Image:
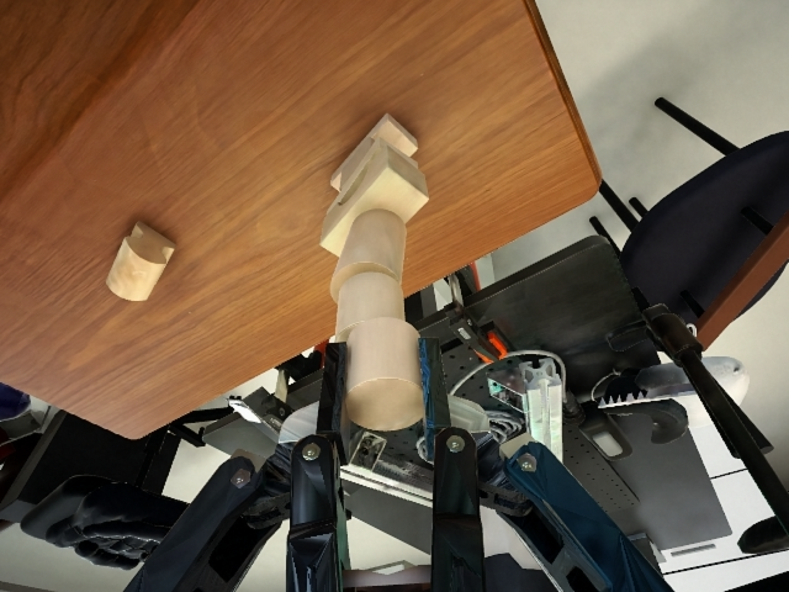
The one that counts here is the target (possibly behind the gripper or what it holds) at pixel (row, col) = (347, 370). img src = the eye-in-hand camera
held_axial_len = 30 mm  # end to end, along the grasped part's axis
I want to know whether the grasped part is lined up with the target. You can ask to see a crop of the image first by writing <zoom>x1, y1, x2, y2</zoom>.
<zoom>290, 260, 470, 440</zoom>
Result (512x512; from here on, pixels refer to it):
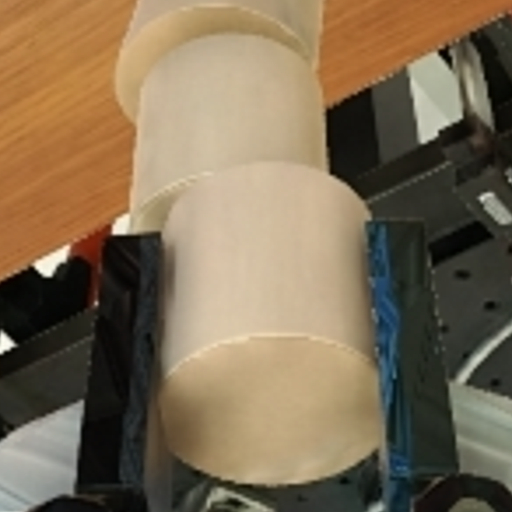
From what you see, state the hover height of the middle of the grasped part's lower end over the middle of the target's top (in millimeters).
1.5 mm
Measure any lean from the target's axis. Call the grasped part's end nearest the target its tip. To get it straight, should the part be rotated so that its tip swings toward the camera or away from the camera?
Toward the camera
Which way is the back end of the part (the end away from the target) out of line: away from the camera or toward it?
Toward it
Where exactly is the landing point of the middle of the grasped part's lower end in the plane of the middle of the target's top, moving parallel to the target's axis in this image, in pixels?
[268, 229]
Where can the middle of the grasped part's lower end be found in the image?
[269, 237]
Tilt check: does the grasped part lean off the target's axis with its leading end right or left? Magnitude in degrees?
0 degrees
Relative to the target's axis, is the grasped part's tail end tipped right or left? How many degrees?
0 degrees
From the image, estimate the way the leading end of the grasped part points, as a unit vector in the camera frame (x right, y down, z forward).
[-0.03, -0.63, 0.78]
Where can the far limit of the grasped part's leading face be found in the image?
[268, 308]
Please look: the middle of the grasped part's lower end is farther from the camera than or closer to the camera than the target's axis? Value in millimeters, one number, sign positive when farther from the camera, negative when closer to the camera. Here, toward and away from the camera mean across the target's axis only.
-3.5
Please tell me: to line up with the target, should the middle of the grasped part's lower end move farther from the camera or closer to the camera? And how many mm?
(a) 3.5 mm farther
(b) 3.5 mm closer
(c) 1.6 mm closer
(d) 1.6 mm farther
a
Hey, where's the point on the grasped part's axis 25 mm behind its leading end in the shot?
[271, 385]
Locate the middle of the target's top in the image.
[231, 246]
